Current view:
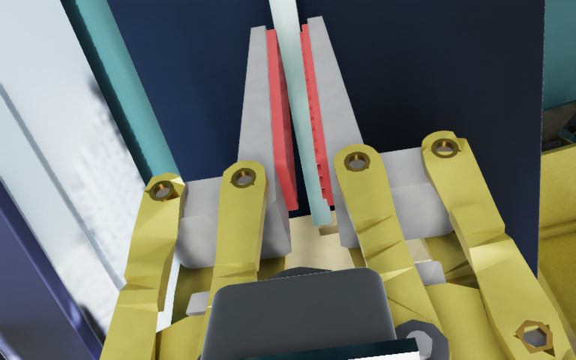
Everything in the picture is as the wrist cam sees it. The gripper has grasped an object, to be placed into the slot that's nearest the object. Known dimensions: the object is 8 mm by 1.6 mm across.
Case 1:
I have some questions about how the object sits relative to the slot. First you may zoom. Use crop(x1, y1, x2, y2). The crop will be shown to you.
crop(280, 170, 380, 270)
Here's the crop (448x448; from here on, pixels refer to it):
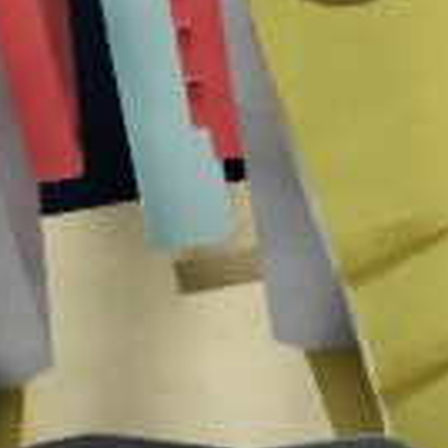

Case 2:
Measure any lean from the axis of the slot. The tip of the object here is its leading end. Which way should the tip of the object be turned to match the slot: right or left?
Right

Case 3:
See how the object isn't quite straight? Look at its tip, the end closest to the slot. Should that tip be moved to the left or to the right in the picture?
Right

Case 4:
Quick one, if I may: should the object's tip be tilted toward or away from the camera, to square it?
Away

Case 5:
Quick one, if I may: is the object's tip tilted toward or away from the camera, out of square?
Toward

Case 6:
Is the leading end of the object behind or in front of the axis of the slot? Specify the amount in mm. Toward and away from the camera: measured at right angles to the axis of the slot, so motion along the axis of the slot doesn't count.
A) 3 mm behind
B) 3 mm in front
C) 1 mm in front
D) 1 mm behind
B
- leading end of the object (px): (192,241)
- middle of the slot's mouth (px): (223,270)
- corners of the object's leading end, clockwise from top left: (150,241), (233,229), (235,241), (151,252)
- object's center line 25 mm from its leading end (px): (156,40)
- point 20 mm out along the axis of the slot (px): (187,157)
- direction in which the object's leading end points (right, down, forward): [0.17, 0.76, 0.63]
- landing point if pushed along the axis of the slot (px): (211,301)
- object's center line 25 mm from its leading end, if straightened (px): (141,86)
